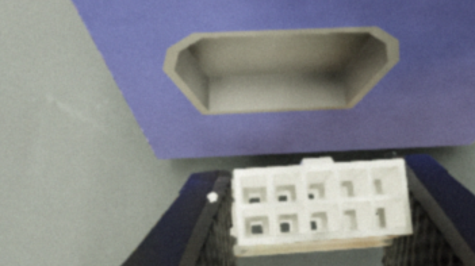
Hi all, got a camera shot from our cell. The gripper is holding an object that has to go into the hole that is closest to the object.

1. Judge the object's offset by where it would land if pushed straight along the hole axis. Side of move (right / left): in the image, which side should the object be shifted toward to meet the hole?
Left
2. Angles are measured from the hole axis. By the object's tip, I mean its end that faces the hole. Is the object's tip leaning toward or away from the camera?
It's leaning toward the camera.
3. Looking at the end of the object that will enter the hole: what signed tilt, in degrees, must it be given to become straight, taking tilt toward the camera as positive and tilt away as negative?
-7°
